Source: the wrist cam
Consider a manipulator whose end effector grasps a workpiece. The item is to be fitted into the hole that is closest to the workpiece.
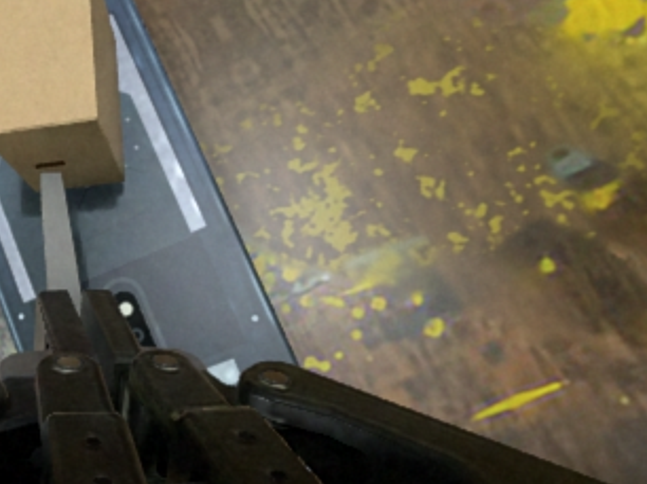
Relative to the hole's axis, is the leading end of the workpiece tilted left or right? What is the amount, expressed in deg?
Left, 3°

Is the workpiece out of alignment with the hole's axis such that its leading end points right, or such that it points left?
Left

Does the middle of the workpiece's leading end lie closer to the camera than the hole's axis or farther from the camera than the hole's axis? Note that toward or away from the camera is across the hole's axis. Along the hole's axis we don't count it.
Closer

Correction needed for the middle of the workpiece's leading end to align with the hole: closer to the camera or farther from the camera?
Farther

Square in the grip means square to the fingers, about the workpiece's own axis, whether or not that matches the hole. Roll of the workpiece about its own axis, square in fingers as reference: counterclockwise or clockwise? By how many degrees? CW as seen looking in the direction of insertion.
Unclear from this view: probably between 7° clockwise and 31° counterclockwise. I'd look again from closer, or from another side.

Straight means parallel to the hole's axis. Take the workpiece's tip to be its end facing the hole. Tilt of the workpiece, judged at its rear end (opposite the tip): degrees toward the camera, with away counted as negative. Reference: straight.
23°

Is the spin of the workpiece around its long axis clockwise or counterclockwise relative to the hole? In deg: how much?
Can't tell exactly from this view: probably between 42° clockwise and 4° clockwise. A closer look or another angle would help.

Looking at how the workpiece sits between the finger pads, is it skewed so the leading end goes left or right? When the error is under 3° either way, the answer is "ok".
ok
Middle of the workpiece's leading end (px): (50, 174)
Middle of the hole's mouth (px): (49, 164)
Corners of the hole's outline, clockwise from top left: (31, 164), (63, 160), (66, 165), (35, 169)
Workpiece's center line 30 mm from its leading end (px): (61, 263)
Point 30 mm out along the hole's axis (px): (54, 265)
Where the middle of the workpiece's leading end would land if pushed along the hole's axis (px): (49, 158)
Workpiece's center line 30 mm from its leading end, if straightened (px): (56, 278)
